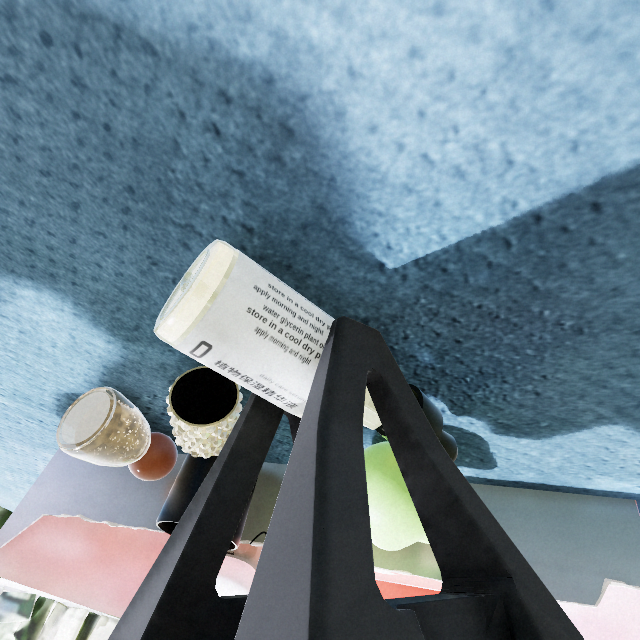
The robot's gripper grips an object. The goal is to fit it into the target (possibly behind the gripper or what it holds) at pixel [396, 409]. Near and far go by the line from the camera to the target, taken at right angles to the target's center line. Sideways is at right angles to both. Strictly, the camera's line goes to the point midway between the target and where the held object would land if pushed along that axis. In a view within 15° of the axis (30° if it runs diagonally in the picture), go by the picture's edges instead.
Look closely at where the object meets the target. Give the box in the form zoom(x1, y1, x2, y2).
zoom(240, 250, 500, 510)
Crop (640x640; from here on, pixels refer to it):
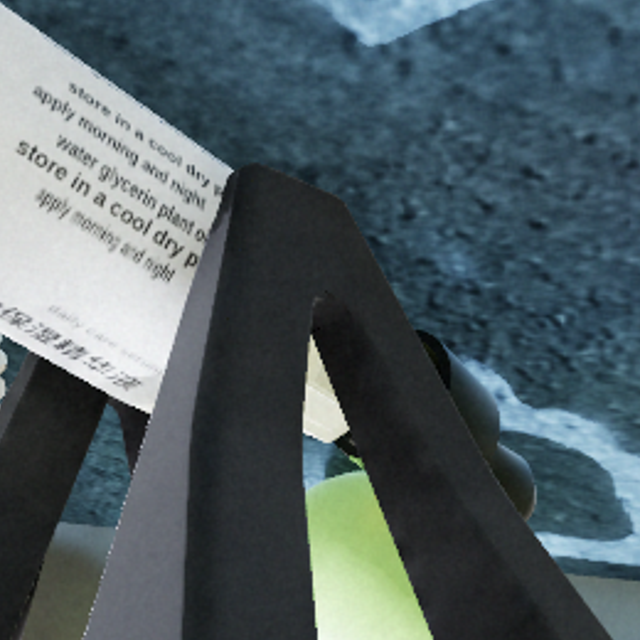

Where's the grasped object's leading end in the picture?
[339, 388]

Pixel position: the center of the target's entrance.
[386, 391]

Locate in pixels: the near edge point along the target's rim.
[422, 423]

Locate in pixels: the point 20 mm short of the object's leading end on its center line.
[215, 308]

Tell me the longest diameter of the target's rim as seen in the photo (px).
125

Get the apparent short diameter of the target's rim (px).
89

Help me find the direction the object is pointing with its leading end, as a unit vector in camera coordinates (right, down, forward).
[0.75, 0.53, 0.39]

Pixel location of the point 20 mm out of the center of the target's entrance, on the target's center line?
[288, 302]

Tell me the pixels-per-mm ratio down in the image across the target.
8.1

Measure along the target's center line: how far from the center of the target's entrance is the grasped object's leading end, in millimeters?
6.3 mm

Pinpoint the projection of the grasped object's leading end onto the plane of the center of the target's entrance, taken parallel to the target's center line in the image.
[369, 414]

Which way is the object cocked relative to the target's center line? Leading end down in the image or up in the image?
up

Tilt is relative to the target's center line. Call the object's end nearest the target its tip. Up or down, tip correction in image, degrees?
Down 7°

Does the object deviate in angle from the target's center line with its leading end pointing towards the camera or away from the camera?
towards
